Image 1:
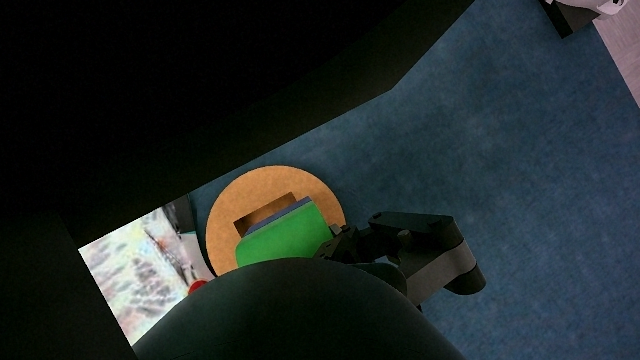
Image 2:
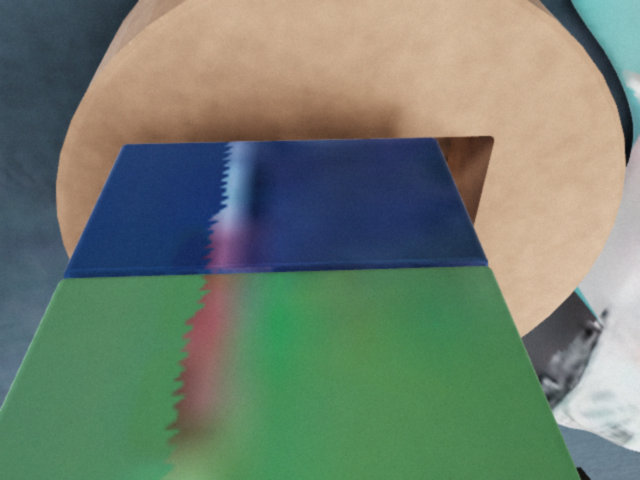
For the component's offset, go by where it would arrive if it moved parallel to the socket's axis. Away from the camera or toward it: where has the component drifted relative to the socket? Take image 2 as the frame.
Toward it

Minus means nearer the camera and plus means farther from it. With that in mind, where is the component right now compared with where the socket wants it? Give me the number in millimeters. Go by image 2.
-9.9 mm

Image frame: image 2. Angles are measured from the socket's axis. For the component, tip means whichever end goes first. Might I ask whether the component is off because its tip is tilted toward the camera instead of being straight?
No

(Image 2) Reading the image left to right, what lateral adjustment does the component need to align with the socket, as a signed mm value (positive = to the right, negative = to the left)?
+13.9 mm
